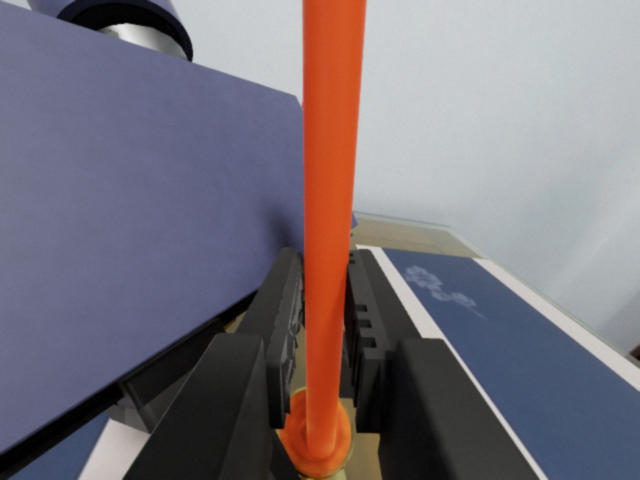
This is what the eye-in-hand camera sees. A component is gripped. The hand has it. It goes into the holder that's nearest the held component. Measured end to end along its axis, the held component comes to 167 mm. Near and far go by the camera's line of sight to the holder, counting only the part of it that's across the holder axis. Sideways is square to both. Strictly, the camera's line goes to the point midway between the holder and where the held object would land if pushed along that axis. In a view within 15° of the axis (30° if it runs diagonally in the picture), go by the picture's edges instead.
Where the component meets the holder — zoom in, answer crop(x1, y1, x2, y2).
crop(240, 320, 400, 480)
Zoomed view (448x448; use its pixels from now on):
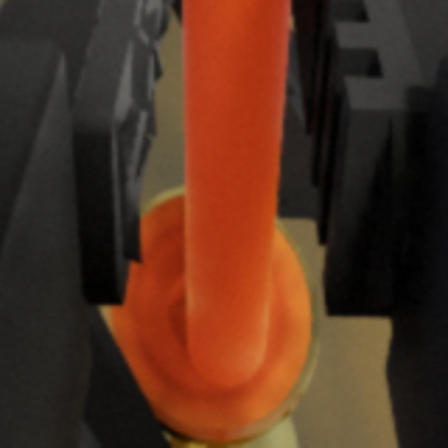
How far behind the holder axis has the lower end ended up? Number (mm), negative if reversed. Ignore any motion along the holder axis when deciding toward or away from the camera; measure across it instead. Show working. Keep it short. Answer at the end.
Lower end at [226, 341], holder at [212, 294]
Gap along the axis ≈ 1.1 mm
Pushed straight in, it lands at [225, 345]
Its miss has a component of 36.1 px toward the viewer
Scale that way ≈ 7.21 px/mm
Offset = 36.1 / 7.21 = 5.0 mm
Answer: -5.0
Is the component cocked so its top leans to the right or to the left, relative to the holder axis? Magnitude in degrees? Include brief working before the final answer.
Lower end at [226, 341]
50 mm back along its center line: [233, 111]
If it were straight, that would be at [319, 126]
The difference has a component of 85.7 px to the left
At about 9.07 px/mm, that's 85.7 / 9.07 = 9.4 mm
Its top leans asin(9.4 / 50) = 11° that way, so its lower end points to the right
Answer: left, 11 deg
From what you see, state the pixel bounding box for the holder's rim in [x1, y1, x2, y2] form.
[114, 195, 307, 421]
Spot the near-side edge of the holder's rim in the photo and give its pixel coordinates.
[164, 404]
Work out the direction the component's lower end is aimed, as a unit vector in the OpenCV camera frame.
[-0.01, 0.90, 0.44]
